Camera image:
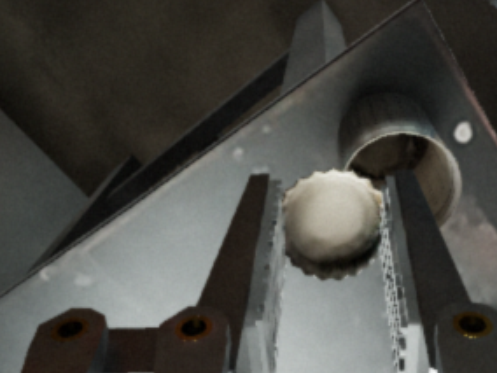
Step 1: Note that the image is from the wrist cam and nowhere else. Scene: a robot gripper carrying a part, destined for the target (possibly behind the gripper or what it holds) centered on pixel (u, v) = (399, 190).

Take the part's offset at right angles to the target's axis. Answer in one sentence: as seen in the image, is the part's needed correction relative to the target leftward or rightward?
Its needed correction is rightward.

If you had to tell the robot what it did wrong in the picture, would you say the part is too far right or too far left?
I'd say it's too far left.

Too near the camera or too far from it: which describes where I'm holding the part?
Too near the camera.

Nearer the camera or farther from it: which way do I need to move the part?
Farther from it.

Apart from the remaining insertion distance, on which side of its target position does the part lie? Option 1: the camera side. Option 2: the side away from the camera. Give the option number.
1
